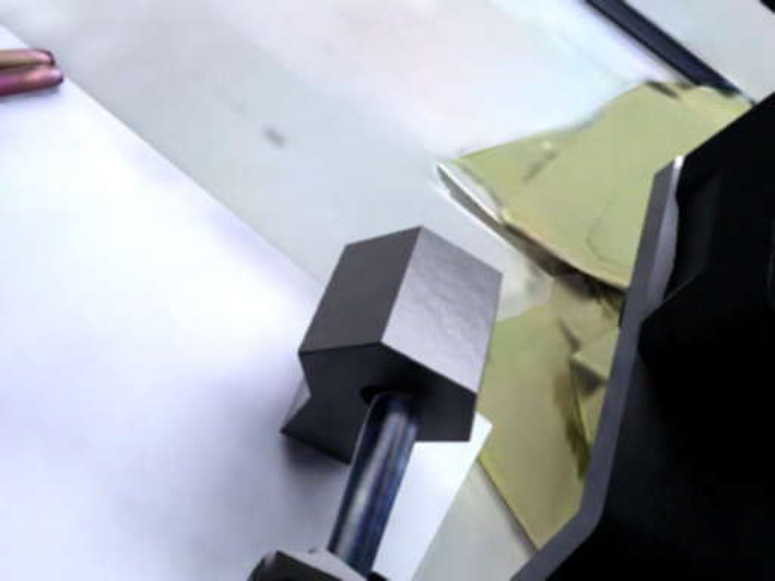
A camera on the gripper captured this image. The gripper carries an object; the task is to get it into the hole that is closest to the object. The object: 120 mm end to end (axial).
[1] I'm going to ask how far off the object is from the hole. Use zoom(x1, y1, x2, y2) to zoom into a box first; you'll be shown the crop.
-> zoom(240, 281, 540, 581)
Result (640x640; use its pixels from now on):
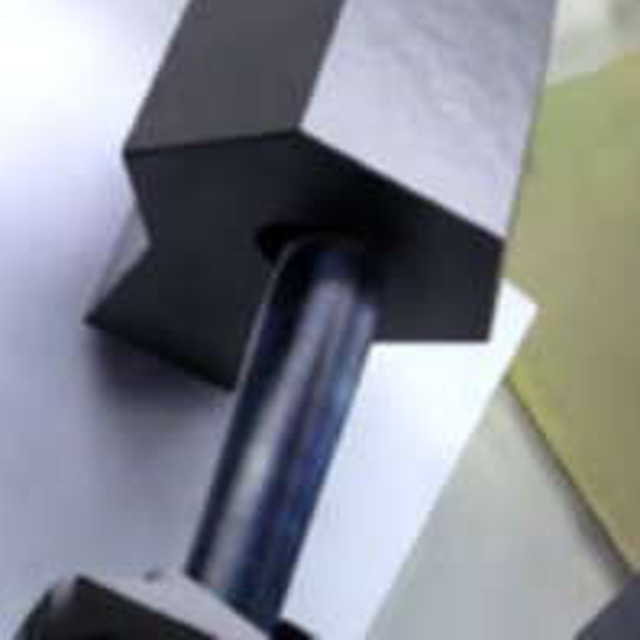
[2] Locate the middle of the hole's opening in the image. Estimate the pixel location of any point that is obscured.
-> (310, 253)
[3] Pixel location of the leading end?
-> (339, 257)
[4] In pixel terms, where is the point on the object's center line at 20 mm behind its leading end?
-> (296, 387)
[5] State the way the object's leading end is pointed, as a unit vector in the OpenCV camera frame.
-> [0.29, -0.75, 0.60]
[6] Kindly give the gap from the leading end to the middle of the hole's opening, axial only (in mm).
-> 1.3
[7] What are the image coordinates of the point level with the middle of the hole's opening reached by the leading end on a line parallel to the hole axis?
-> (341, 249)
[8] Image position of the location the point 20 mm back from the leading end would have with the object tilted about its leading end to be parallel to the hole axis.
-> (298, 389)
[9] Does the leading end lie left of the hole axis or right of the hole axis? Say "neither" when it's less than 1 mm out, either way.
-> Right
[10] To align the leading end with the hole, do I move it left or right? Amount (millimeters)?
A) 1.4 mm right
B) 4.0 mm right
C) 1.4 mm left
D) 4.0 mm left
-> D
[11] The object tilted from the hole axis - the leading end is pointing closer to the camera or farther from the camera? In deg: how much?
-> 0 deg
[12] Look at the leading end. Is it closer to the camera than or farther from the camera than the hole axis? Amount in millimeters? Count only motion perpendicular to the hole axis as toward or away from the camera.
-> 4.2 mm closer
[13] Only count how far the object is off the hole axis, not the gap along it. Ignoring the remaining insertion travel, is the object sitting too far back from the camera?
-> No.
